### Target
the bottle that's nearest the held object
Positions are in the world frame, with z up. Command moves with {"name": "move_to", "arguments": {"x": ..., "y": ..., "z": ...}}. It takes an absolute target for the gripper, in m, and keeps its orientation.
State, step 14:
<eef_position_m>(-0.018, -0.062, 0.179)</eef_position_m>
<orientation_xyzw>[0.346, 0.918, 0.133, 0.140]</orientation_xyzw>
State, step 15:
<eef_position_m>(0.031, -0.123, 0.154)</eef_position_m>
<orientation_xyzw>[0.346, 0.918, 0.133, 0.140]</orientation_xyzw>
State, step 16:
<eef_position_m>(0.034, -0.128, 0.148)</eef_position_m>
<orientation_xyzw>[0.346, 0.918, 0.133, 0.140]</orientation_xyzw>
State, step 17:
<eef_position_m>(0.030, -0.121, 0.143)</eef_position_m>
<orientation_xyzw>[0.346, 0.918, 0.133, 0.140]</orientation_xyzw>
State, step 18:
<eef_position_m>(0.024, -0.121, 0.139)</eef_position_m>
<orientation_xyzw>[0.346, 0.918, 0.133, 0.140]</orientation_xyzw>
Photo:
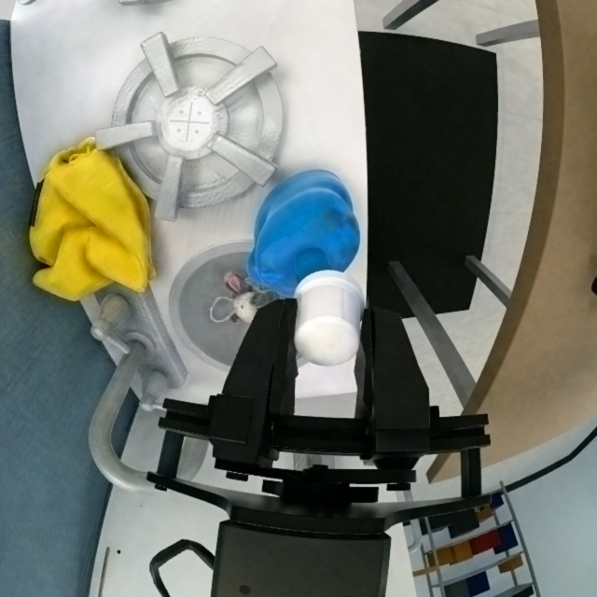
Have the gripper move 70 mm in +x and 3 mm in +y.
{"name": "move_to", "arguments": {"x": 0.094, "y": -0.118, "z": 0.139}}

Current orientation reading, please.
[0.346, 0.918, 0.133, 0.140]

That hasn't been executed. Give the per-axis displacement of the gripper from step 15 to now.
(-0.007, 0.002, -0.015)

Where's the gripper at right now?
(0.024, -0.121, 0.139)
